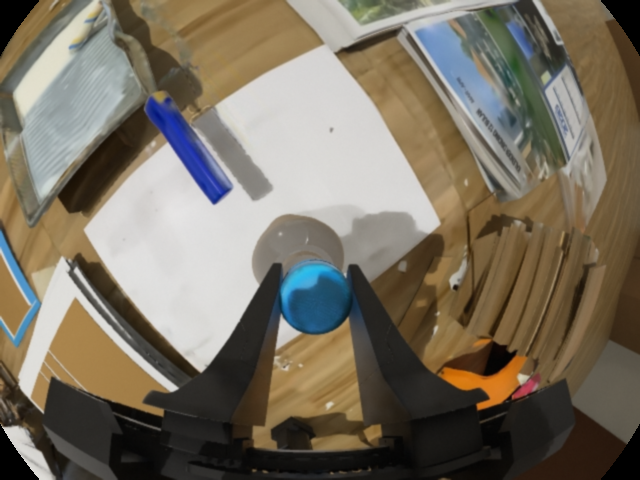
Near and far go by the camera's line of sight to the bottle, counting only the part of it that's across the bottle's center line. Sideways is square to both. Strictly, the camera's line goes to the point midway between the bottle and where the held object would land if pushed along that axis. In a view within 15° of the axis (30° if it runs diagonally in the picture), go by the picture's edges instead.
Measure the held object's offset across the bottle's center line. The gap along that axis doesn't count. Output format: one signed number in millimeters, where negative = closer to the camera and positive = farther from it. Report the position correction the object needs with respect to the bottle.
-4.7

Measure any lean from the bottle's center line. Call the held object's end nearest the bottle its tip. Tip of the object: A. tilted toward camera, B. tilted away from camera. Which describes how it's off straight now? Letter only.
B

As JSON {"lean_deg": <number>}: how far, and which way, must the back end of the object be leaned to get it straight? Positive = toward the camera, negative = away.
{"lean_deg": -10}

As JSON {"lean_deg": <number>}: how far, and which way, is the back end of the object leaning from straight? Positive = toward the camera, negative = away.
{"lean_deg": 10}

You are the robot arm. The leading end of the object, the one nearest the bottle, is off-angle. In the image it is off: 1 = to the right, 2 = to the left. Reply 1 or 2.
1

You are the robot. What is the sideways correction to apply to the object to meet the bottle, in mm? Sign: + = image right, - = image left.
-1.4 mm

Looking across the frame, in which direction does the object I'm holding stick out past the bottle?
To the right.
